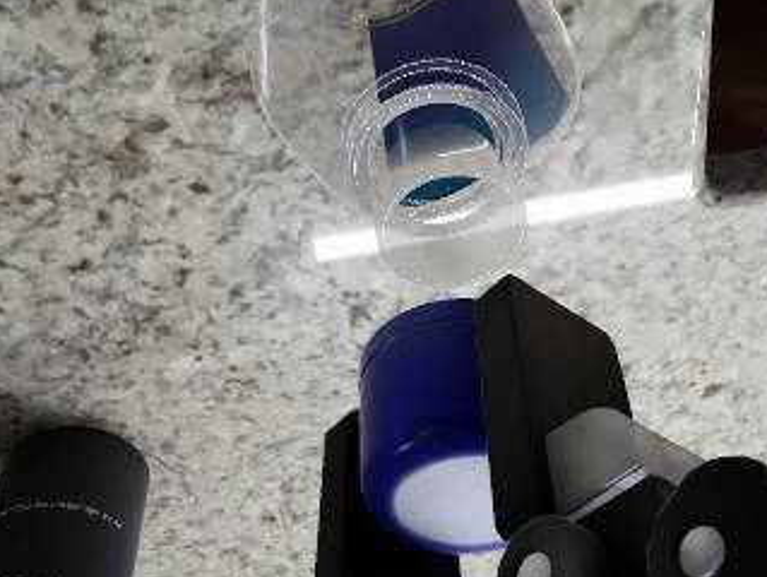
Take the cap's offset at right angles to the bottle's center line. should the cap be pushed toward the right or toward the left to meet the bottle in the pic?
toward the right
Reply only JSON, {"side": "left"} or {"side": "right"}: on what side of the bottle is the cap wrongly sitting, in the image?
{"side": "left"}
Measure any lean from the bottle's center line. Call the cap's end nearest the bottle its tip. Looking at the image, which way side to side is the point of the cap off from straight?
Right
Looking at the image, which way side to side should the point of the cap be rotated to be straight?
Left
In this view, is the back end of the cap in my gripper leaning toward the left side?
Yes
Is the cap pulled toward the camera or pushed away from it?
pushed
